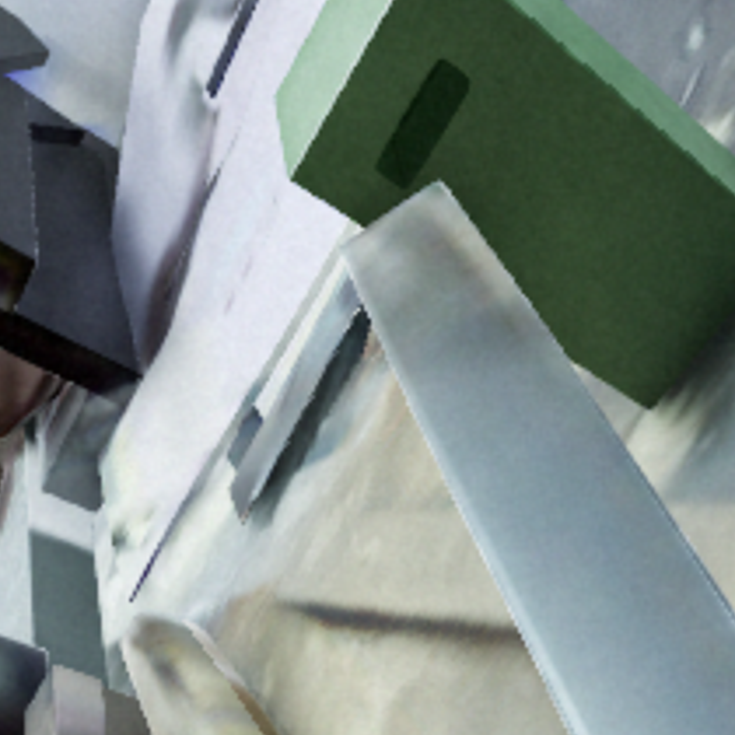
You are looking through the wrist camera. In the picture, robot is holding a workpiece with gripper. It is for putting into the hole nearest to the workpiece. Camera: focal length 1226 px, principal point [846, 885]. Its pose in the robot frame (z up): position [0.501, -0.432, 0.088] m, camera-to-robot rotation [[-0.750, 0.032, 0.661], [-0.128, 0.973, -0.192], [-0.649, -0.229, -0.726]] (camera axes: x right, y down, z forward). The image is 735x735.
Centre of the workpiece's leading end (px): [397, 226]
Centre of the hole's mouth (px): [422, 125]
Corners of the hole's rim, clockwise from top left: [440, 53], [475, 81], [406, 192], [371, 168]
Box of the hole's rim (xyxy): [371, 53, 475, 192]
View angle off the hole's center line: 23.0°
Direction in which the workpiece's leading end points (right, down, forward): [-0.44, -0.71, 0.54]
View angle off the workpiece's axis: 24.0°
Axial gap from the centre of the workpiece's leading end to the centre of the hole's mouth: 24.5 mm
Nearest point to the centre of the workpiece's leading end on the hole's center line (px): [445, 203]
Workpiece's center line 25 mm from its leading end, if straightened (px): [420, 319]
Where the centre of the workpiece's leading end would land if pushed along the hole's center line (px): [377, 147]
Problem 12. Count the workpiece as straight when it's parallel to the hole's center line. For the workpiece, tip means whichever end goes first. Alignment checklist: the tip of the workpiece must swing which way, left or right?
right
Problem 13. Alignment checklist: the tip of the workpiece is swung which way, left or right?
left
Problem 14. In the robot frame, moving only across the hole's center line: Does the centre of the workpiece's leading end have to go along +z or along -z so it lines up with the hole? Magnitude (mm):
-z, 3.6 mm
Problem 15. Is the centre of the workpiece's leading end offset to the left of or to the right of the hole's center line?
Left
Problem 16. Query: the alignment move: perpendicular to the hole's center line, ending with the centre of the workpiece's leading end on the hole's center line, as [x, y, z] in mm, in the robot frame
[-5.6, -3.9, -3.6]
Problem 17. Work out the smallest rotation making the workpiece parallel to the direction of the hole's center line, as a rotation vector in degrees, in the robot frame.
[3, 2, -7]
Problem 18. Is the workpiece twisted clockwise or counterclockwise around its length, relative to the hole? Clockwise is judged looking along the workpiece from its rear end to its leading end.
Clockwise
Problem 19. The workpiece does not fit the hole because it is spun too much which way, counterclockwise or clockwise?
clockwise
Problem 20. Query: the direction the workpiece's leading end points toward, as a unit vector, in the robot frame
[0.67, -0.74, 0.05]
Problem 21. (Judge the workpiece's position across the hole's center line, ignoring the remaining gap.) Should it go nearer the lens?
Yes
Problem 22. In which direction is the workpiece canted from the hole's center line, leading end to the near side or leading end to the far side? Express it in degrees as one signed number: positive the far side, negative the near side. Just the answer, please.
+2.9
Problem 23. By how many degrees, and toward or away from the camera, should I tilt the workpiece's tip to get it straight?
2.9 degrees, toward the camera.
